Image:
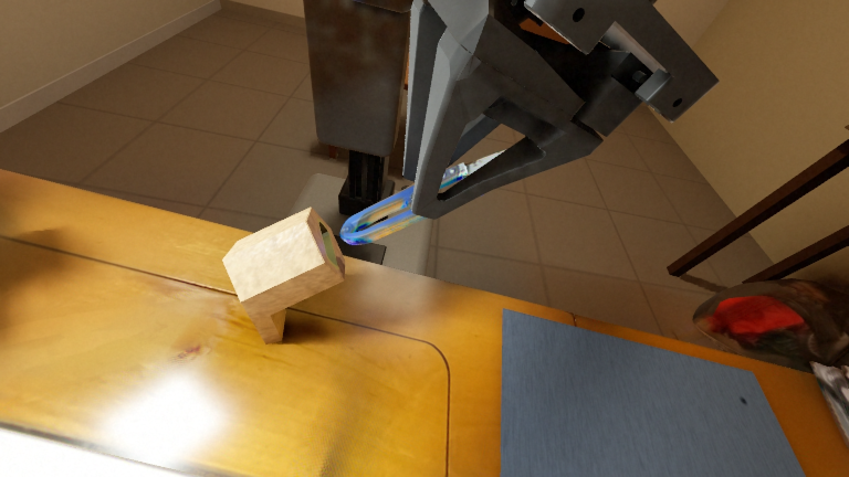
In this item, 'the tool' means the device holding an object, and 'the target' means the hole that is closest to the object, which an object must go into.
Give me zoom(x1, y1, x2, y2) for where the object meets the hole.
zoom(290, 160, 520, 390)
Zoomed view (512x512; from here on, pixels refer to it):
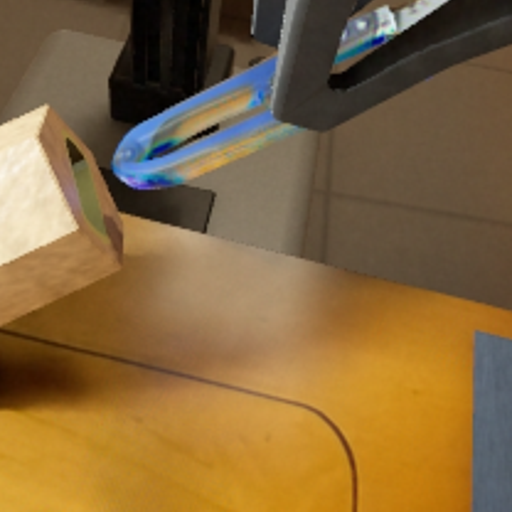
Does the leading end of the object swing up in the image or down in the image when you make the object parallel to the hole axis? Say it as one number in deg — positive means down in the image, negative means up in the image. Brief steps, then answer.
Leading end at [116, 171]
50 mm back along its center line: [295, 89]
If it were straight, that would be at [296, 87]
The difference has a component of 0.8 px down in the image
At about 4.08 px/mm, that's 0.8 / 4.08 = 0.2 mm
Its back end leans asin(0.2 / 50) = 0° that way
Final answer: 0
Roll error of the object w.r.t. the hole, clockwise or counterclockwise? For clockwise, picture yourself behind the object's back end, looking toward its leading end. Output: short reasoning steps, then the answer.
Across its leading end, its midline runs from [109, 164] to [123, 178]
Matched to the hole, that would run from [109, 165] to [123, 176]
So it's rolled about 9° clockwise
Final answer: Clockwise
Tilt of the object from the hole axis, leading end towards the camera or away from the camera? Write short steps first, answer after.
If it were straight, the object would be seen about 78° from end-on
It's seen about 67° from end-on
Its back end leans 78 - 67 = 11° towards the camera, so its leading end points away from the camera
Final answer: Away
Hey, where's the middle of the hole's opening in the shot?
[85, 185]
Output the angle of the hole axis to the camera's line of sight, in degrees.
75 degrees
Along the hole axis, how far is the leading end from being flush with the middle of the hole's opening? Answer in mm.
8.5 mm
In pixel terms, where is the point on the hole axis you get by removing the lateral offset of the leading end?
[116, 171]
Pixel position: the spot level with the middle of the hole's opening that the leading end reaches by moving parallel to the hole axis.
[85, 185]
